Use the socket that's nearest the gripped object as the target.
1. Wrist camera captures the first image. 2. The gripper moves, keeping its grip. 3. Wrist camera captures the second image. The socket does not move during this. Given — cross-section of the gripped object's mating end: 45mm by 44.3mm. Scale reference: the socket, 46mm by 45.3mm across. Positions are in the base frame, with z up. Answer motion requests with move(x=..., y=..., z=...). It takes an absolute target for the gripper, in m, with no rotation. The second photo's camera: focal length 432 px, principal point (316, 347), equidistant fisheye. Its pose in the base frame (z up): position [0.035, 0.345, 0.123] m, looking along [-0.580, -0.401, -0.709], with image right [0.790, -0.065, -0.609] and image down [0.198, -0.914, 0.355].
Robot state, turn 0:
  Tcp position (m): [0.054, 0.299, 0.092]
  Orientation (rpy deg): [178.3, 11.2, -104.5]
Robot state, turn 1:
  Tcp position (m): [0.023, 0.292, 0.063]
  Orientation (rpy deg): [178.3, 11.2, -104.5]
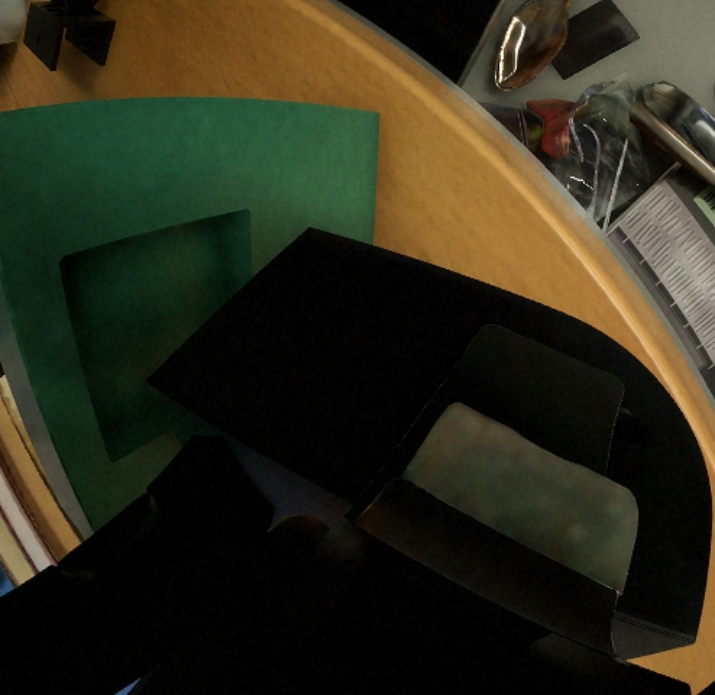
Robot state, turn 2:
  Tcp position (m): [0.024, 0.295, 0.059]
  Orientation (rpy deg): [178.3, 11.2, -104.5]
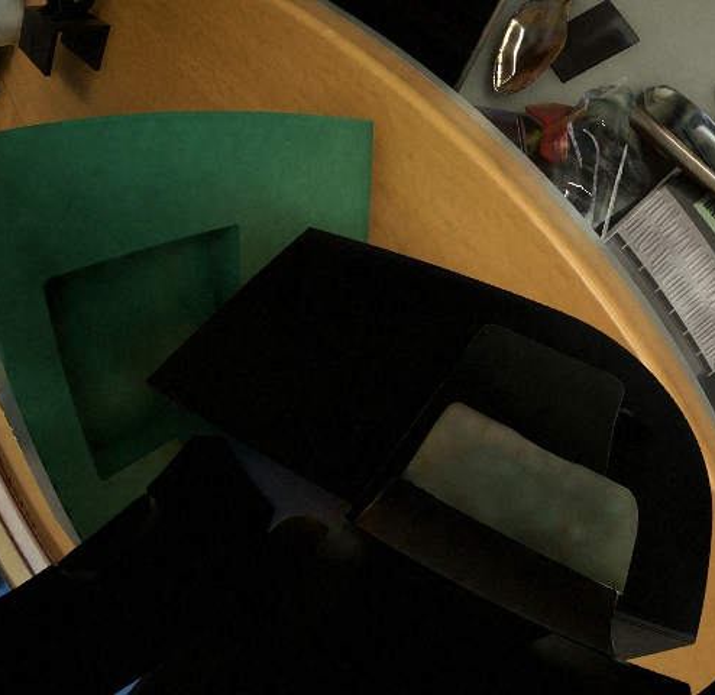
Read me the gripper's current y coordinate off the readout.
0.295
